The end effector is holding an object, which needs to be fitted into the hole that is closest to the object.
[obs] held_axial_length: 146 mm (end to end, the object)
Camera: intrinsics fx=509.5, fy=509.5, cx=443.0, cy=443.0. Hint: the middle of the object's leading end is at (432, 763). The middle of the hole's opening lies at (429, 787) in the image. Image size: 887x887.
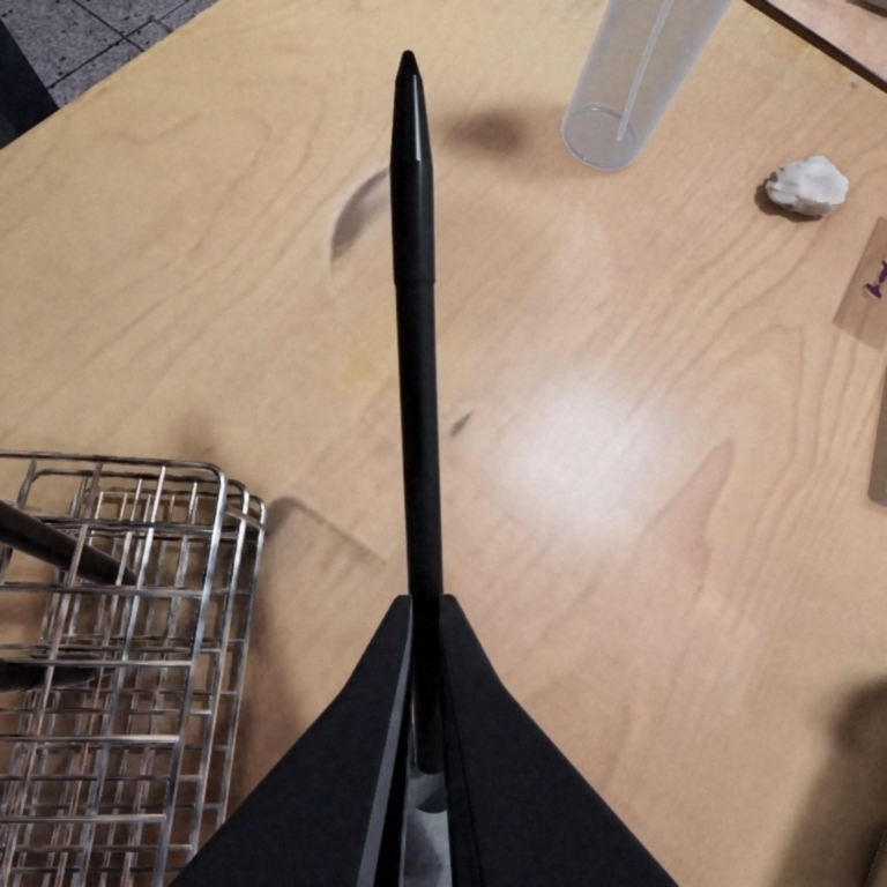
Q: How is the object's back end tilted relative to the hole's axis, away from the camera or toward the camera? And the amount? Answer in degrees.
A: away, 3°
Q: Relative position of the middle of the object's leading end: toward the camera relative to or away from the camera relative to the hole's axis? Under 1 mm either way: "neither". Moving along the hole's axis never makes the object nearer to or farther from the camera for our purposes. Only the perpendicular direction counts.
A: away
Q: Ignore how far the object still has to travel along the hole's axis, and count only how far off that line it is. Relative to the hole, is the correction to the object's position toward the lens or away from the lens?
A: Toward the lens
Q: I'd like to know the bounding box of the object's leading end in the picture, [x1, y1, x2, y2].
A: [415, 750, 449, 776]
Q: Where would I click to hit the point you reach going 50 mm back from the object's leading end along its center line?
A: (425, 555)
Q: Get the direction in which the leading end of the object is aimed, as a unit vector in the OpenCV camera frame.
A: [0.02, 0.99, 0.16]
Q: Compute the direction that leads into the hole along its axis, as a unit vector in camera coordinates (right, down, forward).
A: [-0.19, 0.95, 0.25]
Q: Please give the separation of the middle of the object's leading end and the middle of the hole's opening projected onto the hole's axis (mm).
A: 2 mm
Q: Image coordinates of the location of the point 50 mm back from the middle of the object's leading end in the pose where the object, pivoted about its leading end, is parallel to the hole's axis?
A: (477, 568)
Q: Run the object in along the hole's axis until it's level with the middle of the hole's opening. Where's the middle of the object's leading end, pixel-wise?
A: (430, 770)
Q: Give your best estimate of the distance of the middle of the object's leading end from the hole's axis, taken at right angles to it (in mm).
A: 4 mm
